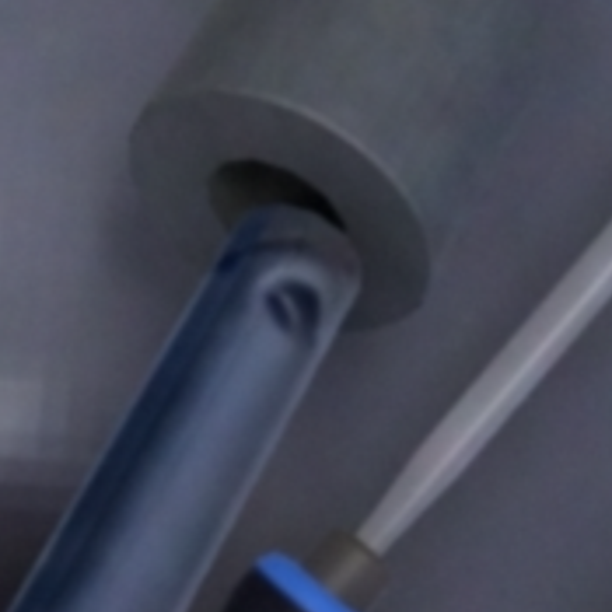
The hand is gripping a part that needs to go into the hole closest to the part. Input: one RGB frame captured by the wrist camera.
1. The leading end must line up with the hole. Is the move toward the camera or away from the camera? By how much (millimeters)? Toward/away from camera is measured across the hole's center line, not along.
Toward, 2.7 mm

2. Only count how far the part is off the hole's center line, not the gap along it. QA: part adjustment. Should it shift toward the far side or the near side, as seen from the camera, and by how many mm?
Near side, 2.7 mm

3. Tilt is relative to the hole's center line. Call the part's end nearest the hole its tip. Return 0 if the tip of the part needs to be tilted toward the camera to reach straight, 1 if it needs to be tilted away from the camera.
0

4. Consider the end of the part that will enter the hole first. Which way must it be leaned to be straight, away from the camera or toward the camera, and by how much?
Toward the camera, 7°

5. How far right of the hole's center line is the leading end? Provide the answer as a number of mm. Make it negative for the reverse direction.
4.0

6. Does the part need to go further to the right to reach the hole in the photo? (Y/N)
N

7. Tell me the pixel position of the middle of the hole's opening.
[276, 216]

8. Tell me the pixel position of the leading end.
[296, 257]

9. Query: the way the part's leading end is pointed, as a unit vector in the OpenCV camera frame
[0.44, -0.72, 0.54]

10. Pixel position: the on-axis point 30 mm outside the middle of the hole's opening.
[137, 435]

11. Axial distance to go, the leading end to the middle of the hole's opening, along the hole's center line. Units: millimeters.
1.1 mm

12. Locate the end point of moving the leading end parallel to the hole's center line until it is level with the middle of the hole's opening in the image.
[301, 249]

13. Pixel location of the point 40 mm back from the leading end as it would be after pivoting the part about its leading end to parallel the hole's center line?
[111, 555]

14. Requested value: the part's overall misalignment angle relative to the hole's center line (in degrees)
8 deg
